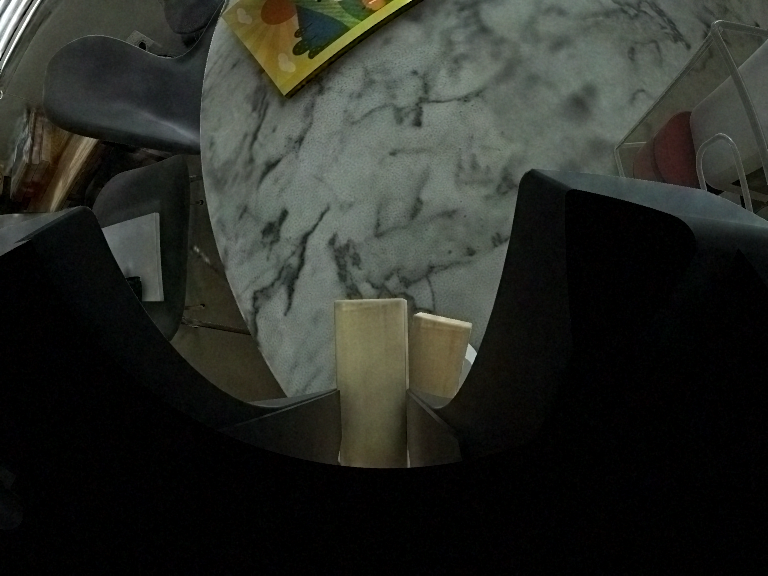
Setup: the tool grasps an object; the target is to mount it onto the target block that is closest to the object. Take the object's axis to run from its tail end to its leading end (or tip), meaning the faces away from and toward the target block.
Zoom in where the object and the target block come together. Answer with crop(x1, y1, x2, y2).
crop(170, 150, 540, 520)
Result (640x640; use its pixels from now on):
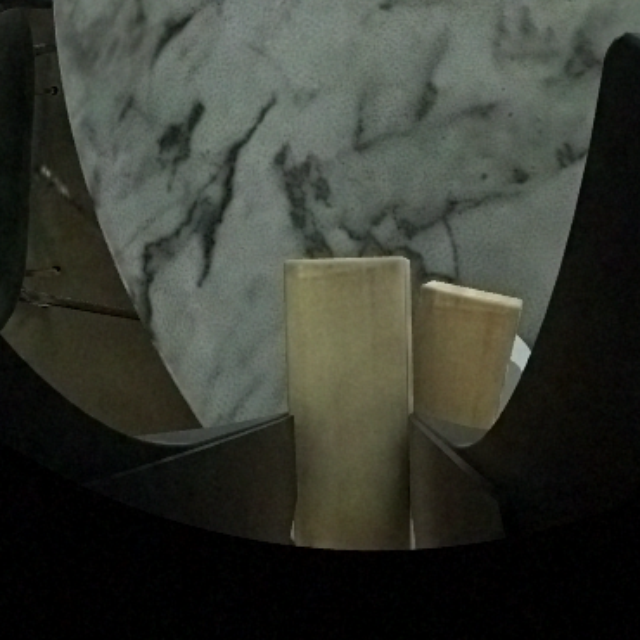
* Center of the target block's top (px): (437, 443)
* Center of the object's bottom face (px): (358, 430)
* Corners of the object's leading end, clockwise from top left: (299, 261), (410, 258), (415, 582), (312, 578)
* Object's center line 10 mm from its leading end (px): (351, 442)
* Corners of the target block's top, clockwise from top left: (418, 283), (522, 305), (451, 580), (362, 554)
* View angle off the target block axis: 22°
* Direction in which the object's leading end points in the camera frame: [0.13, 0.07, 0.99]
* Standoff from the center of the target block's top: 18.5 mm
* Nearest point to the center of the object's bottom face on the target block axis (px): (421, 470)
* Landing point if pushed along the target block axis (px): (382, 408)
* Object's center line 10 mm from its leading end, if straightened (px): (343, 445)
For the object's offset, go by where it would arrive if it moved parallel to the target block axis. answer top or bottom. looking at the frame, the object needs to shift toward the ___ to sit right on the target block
bottom
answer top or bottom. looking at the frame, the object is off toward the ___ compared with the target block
top
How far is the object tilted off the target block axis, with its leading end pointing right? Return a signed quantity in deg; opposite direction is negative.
-9
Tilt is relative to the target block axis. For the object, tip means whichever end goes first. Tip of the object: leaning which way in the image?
Left
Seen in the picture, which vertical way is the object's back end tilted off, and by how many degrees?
Up, 5°
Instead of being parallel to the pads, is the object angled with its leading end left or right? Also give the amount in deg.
6° right
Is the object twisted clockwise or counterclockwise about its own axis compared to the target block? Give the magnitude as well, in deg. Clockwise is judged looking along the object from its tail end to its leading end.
13° counterclockwise
